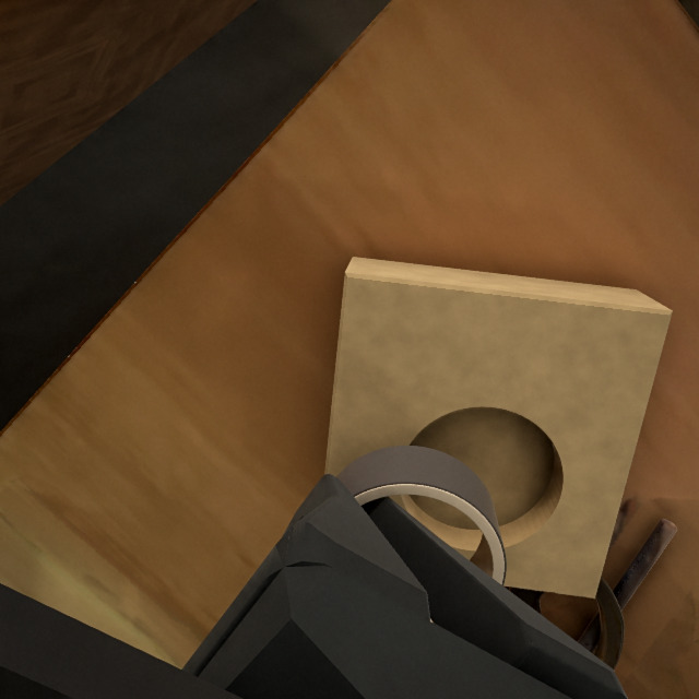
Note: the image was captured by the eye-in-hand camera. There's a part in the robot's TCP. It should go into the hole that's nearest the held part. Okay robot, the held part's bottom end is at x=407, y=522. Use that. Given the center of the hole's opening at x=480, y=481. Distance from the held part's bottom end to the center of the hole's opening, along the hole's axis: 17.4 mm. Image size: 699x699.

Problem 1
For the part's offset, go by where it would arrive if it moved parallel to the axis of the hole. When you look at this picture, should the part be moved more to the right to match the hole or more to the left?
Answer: right
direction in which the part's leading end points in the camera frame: [0.09, -0.32, 0.94]
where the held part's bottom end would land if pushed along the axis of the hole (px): x=407, y=488
